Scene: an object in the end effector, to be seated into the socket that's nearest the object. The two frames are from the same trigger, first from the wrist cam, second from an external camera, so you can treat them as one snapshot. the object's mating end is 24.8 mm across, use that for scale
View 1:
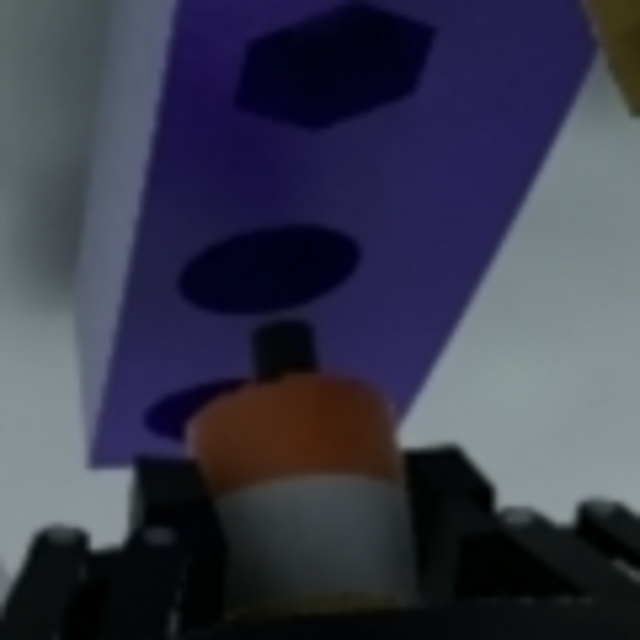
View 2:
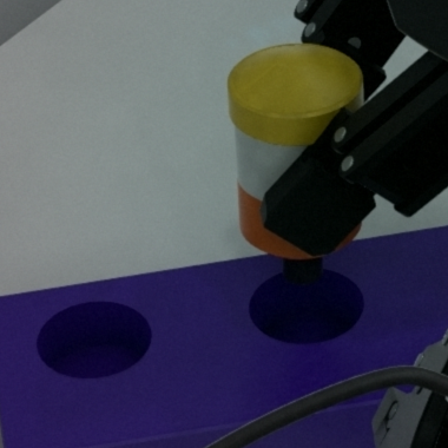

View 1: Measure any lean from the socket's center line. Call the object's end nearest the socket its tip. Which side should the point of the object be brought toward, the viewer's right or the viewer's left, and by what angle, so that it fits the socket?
The viewer's left, 3°
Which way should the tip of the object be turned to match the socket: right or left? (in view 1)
Left
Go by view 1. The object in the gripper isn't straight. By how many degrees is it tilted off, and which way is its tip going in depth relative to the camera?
3°, tip away from the camera
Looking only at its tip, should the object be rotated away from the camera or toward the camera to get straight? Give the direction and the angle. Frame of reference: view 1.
Toward the camera, 3°
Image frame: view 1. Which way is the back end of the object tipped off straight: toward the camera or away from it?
The back end is tipped toward the camera.
